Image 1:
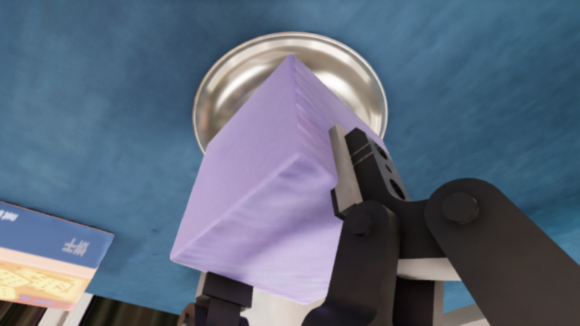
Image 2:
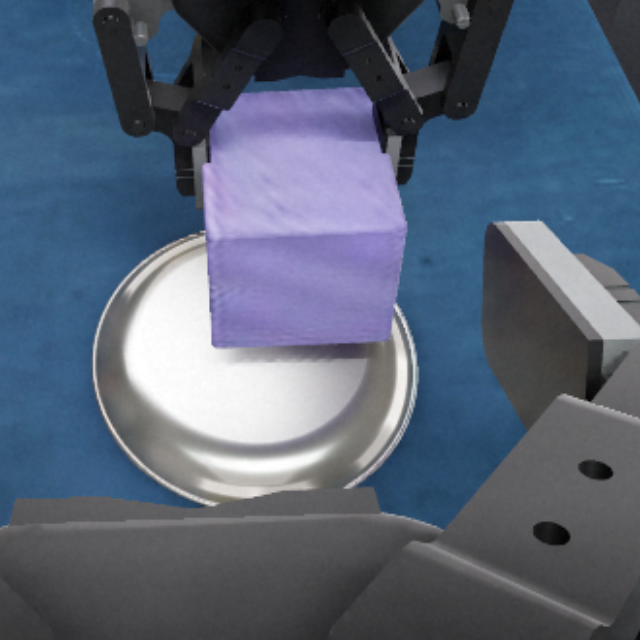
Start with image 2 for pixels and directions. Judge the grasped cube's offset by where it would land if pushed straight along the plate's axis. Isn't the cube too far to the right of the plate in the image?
Yes

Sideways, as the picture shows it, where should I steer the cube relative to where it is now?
Further left

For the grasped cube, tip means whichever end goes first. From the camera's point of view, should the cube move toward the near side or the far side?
Toward the near side.
